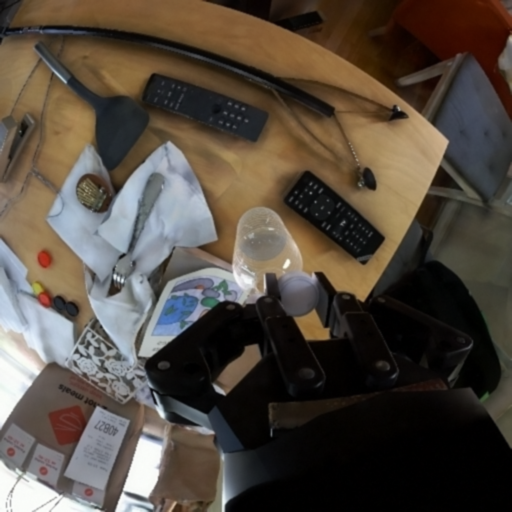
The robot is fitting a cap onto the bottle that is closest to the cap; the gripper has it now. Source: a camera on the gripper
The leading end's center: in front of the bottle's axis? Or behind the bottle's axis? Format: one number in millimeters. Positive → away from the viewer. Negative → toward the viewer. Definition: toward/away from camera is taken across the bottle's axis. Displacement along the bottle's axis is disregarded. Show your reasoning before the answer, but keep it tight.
Leading end at (294, 291), bottle at (270, 284)
Gap along the axis ≈ 27.7 mm
Pushed straight on, it lands at (288, 274)
Its miss has a component of 5.0 px toward the viewer
Scale that way ≈ 1.2 px/mm
Offset = 5.0 / 1.2 = 4.2 mm
Answer: -4.2
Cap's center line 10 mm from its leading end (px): (297, 296)
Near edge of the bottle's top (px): (266, 268)
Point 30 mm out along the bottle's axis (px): (274, 304)
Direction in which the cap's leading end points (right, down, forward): [-0.03, -0.20, 0.98]
